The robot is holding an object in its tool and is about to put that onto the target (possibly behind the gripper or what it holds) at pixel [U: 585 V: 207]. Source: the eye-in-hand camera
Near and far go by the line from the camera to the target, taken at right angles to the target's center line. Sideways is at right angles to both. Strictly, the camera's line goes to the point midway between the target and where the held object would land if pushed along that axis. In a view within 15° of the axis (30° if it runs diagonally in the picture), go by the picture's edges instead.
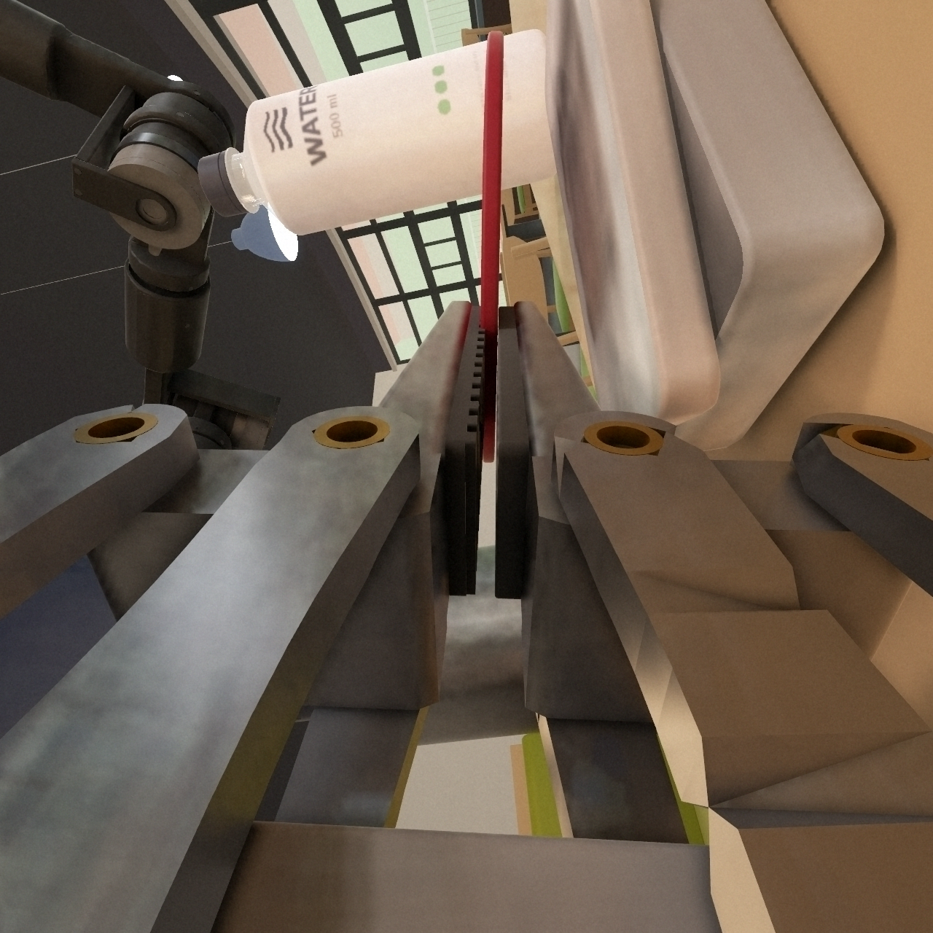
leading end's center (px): [498, 274]
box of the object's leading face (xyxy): [494, 31, 503, 461]
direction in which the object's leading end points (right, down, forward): [1.00, 0.02, -0.05]
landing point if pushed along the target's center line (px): [576, 258]
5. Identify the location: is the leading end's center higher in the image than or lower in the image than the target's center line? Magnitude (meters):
0.0097 m lower
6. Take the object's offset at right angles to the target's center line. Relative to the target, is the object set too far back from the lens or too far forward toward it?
Too far back from the lens, 21.2 mm.
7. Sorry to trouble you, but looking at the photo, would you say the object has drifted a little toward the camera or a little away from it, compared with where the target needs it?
away
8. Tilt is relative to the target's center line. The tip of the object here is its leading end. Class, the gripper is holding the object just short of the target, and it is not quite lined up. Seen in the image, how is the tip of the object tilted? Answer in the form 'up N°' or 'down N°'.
down 11.3°
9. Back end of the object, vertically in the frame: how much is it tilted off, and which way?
11.3°, up
